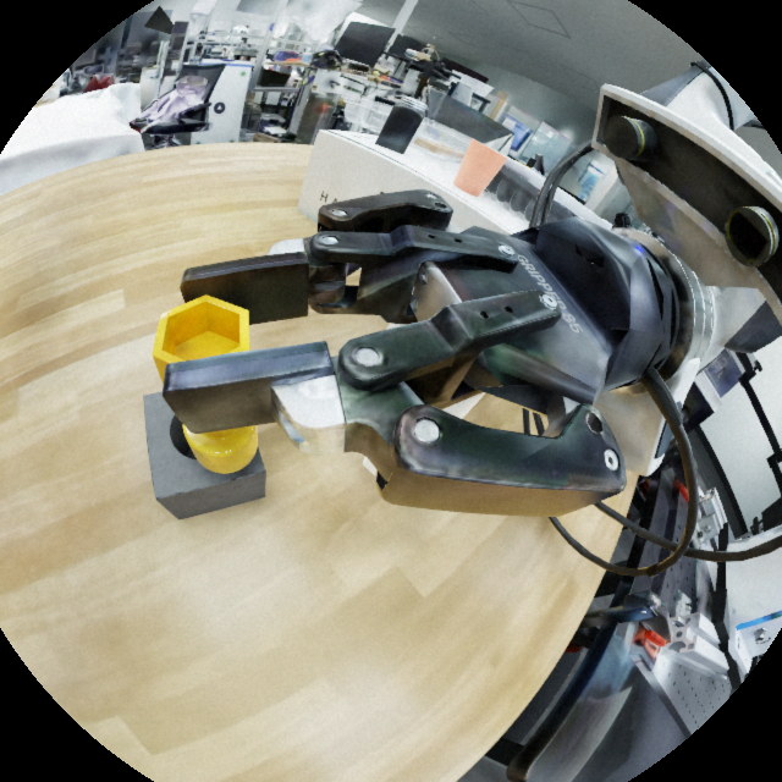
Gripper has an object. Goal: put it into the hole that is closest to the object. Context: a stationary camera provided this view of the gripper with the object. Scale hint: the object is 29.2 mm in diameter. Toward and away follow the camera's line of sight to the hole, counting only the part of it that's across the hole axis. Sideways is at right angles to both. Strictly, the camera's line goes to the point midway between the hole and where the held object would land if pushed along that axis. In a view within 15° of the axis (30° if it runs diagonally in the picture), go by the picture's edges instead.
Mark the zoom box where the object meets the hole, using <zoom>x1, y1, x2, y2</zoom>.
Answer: <zoom>100, 290, 380, 570</zoom>
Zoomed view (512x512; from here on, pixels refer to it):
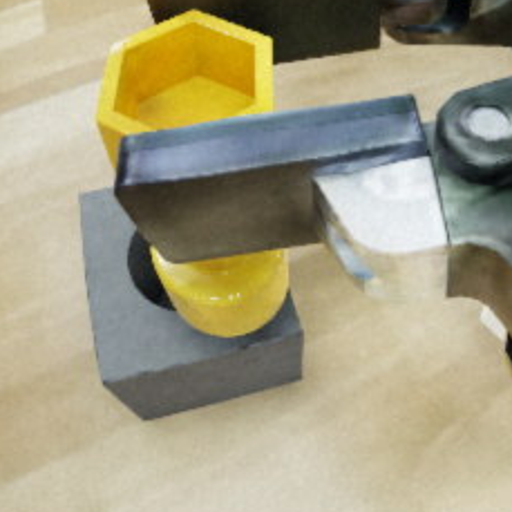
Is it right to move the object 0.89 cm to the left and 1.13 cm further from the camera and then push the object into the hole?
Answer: Yes. It's already straight, so go ahead.
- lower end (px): (228, 279)
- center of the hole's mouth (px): (184, 253)
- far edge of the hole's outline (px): (173, 202)
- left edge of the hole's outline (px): (128, 268)
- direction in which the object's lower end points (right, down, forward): [-0.34, 0.55, 0.76]
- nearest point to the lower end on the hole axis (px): (182, 246)
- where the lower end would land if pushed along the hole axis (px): (229, 285)
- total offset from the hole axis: 1.44 cm
